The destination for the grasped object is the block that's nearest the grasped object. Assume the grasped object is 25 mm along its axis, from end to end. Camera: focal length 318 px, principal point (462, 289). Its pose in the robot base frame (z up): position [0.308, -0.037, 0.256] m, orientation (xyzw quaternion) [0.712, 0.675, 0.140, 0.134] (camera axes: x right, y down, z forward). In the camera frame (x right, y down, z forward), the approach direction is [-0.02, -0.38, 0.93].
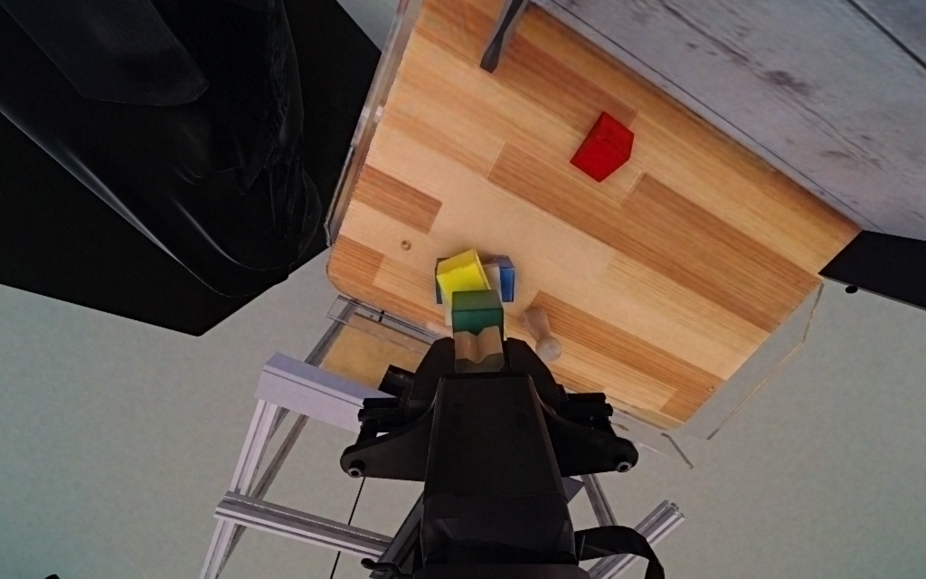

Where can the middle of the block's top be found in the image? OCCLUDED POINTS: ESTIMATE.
(478, 332)
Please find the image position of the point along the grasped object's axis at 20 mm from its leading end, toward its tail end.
(480, 370)
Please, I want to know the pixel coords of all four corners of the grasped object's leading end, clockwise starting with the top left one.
(453, 332), (498, 325), (504, 362), (462, 369)
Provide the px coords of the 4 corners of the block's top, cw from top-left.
(451, 311), (504, 308), (504, 352), (454, 355)
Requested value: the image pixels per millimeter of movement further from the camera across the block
1.5
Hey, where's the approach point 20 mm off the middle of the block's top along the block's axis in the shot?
(480, 352)
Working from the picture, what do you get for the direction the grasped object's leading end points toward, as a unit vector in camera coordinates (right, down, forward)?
[0.01, -0.40, 0.92]
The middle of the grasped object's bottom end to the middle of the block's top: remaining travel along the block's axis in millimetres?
8.1 mm
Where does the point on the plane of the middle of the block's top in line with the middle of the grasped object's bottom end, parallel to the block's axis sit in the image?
(478, 340)
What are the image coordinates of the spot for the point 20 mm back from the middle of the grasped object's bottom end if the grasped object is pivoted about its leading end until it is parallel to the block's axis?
(482, 369)
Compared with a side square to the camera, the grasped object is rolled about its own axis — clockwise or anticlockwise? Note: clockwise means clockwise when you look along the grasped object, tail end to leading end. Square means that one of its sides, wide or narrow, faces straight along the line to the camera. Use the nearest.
Anticlockwise
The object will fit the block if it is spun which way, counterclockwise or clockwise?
clockwise
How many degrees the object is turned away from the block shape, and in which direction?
8.5° counterclockwise
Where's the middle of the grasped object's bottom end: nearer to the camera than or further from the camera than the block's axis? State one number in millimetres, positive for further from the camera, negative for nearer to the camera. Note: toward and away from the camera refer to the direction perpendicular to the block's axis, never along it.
+5.0
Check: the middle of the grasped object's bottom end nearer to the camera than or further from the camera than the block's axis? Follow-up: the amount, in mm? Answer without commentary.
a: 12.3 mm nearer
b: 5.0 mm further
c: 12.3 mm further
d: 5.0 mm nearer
b
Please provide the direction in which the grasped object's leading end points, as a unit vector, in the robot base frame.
[-0.02, 0.03, -1.00]
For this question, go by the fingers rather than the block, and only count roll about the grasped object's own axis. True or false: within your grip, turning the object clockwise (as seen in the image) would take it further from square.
False
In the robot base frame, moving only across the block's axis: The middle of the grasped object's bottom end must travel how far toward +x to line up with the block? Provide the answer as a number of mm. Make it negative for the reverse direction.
-5.1
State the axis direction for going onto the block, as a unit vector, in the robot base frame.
[0.00, 0.00, -1.00]
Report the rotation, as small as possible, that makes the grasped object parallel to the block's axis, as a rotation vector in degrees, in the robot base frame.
[-2, -1, 0]
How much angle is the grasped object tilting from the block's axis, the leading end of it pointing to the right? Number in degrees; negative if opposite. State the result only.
+2.0
